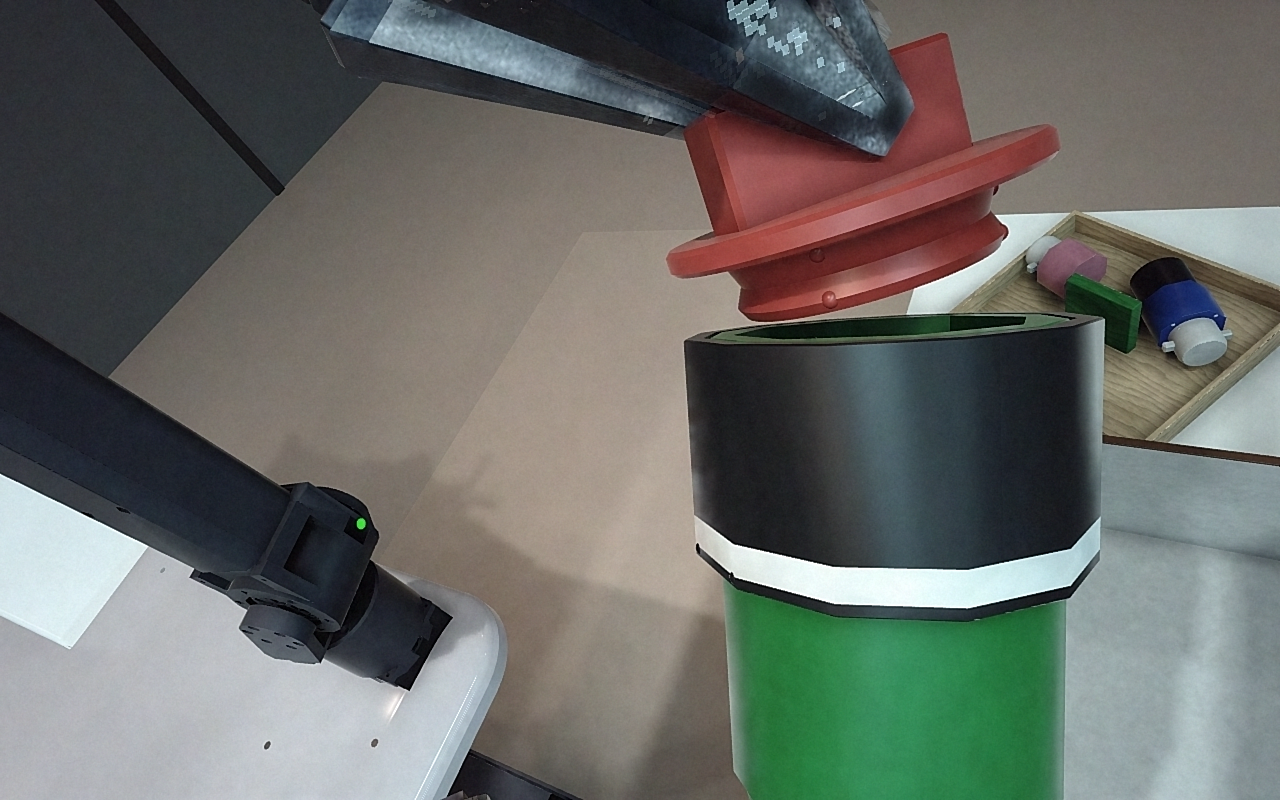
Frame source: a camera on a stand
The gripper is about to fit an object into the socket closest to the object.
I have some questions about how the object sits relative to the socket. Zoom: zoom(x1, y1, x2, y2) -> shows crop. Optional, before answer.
zoom(700, 0, 1220, 520)
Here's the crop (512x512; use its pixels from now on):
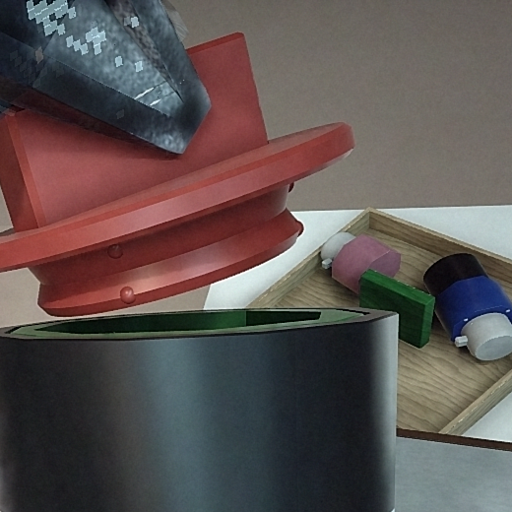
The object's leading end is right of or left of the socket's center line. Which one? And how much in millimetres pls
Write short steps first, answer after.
Leading end at (163, 274), socket at (174, 320)
Gap along the axis ≈ 7.6 mm
Pushed straight in, it lands at (164, 321)
Its miss has a component of 9.5 px left
Scale that way ≈ 6.47 px/mm
Offset = 9.5 / 6.47 = 1.5 mm
Answer: 1.5 mm left
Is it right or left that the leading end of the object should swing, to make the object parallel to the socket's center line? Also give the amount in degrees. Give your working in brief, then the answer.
Leading end at (163, 274)
20 mm back along its center line: (130, 150)
If it were straight, that would be at (160, 145)
The difference has a component of 29.9 px left
At about 6.74 px/mm, that's 29.9 / 6.74 = 4.4 mm
Its back end leans asin(4.4 / 20) = 13° that way, so its leading end points right
Answer: 13° left
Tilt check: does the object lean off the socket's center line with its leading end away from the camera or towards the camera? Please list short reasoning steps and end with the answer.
If it were straight, the object would be seen about 90° from end-on
It's seen about 81° from end-on
Its back end leans 90 - 81 = 9° towards the camera, so its leading end points away from the camera
Answer: away
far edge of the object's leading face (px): (159, 256)
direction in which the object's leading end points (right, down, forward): [0.33, 0.92, 0.22]
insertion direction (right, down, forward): [0.07, 0.99, 0.14]
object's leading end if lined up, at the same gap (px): (173, 273)
